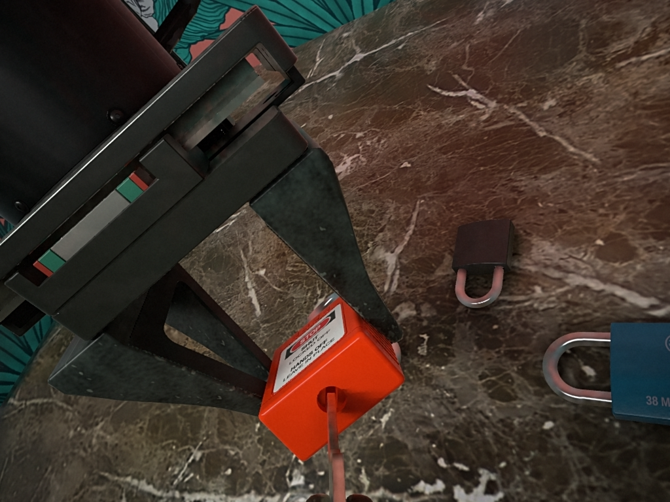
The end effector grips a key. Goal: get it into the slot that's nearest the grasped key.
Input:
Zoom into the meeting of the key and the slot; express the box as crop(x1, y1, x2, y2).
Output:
crop(250, 350, 380, 480)
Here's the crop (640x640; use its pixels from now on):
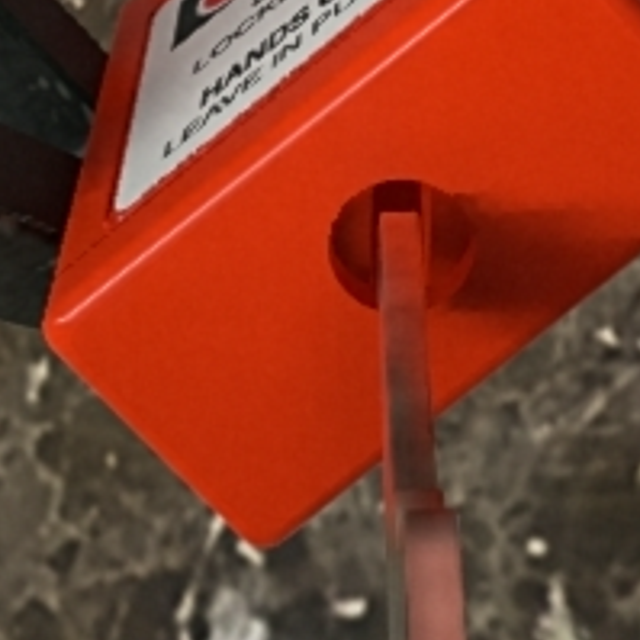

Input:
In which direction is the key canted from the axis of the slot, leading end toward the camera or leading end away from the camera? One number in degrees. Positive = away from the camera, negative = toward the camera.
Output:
-2

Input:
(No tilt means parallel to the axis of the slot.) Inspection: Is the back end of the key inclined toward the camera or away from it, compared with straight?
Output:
The back end is inclined 2° away from the camera.

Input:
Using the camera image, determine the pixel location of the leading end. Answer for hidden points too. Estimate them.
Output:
(397, 242)

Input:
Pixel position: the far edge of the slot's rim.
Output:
(404, 314)

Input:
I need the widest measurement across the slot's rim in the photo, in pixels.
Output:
147 px

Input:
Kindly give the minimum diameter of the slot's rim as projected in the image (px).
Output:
135 px

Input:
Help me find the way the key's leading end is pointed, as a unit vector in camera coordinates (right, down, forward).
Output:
[-0.04, -0.22, 0.97]

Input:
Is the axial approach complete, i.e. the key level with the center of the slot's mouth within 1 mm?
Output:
yes

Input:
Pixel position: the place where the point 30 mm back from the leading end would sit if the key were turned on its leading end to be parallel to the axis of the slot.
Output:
(414, 592)

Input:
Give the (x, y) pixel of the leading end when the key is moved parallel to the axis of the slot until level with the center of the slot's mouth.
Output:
(397, 241)
